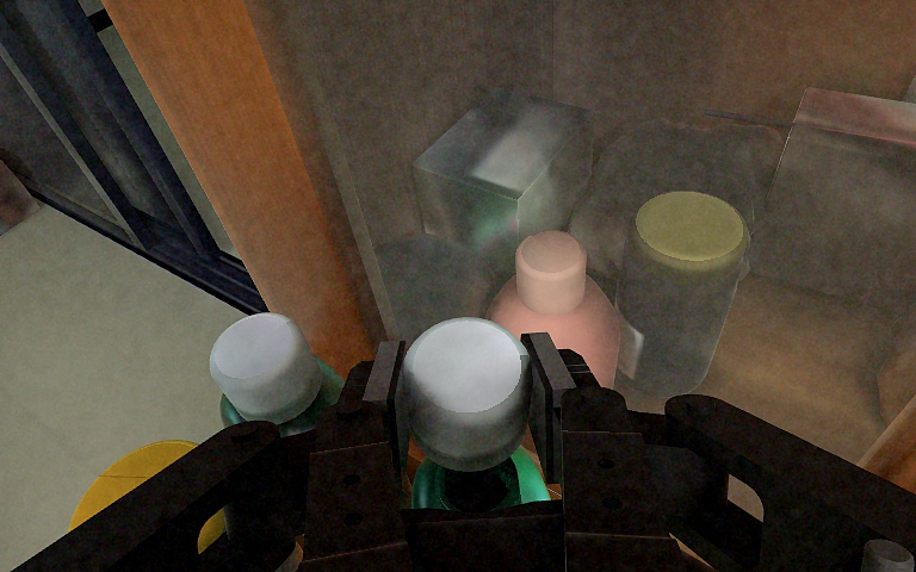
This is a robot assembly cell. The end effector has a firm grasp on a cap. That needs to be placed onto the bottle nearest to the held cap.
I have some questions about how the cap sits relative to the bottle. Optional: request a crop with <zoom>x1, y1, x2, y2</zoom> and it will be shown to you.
<zoom>380, 272, 680, 572</zoom>
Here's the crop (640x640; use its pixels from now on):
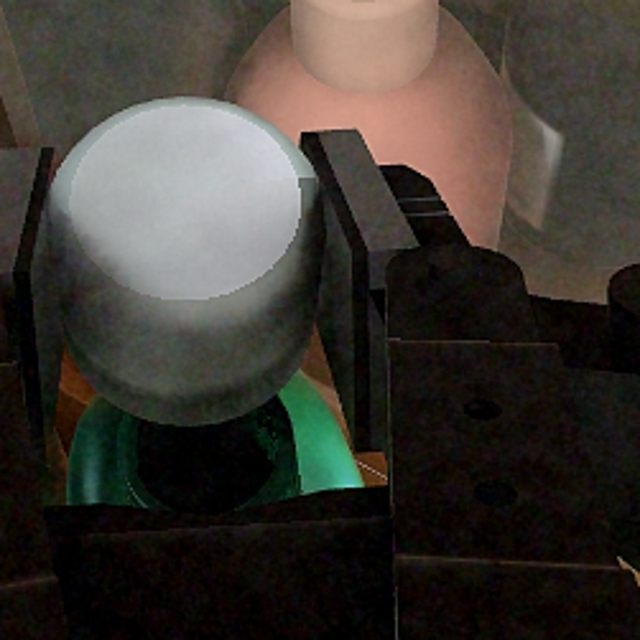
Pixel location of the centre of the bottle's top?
(204, 443)
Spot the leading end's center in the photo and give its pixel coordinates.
(187, 304)
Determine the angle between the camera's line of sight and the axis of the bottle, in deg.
25
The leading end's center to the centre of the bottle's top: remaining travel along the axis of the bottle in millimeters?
12 mm
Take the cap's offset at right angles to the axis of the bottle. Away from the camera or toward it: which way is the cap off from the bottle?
away
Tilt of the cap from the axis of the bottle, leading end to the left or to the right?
left
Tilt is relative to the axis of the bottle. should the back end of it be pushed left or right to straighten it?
left
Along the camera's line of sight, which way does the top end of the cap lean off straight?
Toward the camera
